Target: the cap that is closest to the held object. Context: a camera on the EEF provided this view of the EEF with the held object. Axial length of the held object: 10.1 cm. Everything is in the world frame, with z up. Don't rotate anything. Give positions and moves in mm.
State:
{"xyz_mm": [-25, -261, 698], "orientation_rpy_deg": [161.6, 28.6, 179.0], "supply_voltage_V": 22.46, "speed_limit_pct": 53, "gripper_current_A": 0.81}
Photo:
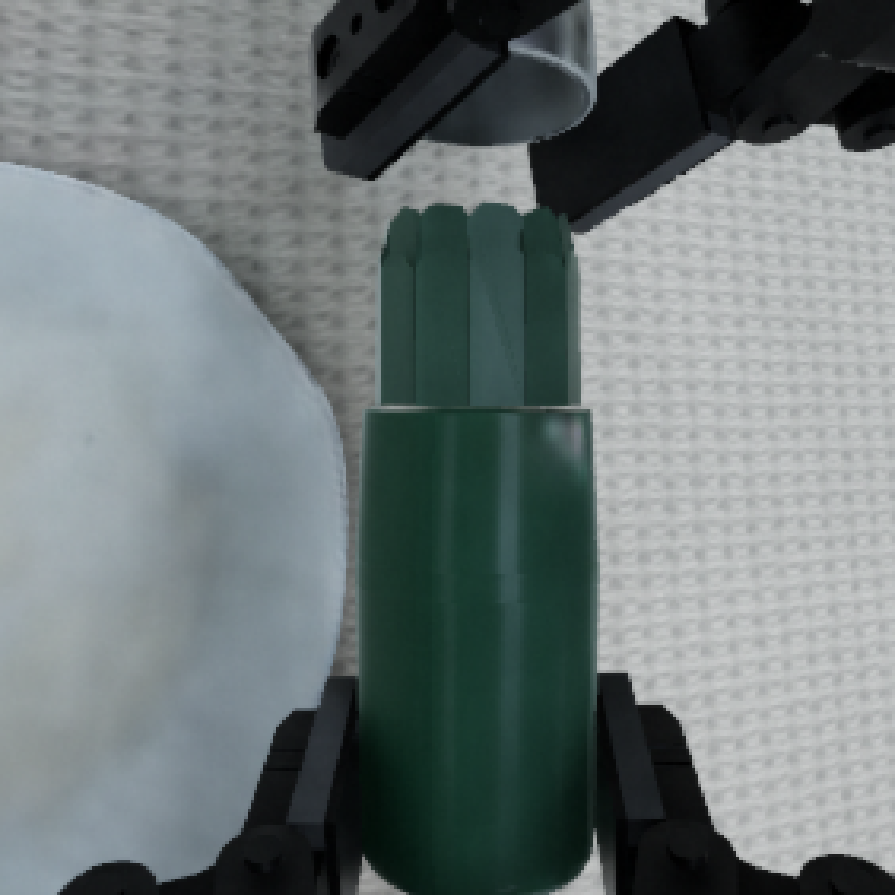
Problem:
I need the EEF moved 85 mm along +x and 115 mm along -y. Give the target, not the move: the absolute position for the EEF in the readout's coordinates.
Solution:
[60, -376, 698]
